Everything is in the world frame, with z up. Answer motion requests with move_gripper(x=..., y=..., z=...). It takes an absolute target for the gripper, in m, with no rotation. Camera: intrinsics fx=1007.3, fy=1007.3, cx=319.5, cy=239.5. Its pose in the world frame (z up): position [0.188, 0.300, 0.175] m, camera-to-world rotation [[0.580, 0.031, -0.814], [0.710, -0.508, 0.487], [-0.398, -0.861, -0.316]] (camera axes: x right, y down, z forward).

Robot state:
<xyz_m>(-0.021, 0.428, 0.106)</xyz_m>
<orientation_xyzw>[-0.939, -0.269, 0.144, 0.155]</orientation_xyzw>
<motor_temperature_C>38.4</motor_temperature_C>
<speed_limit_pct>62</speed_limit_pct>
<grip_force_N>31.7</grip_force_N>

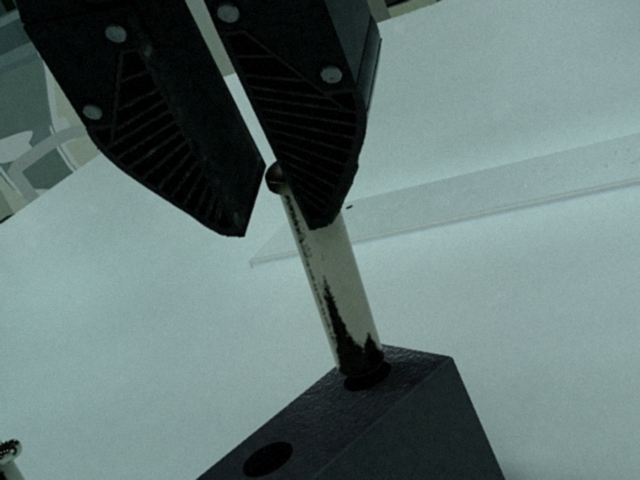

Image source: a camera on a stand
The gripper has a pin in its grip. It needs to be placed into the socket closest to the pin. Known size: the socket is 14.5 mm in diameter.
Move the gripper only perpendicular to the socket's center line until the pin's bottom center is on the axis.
move_gripper(x=-0.021, y=0.428, z=0.106)
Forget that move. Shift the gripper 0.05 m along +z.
move_gripper(x=-0.021, y=0.428, z=0.156)
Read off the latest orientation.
[-0.939, -0.269, 0.144, 0.155]
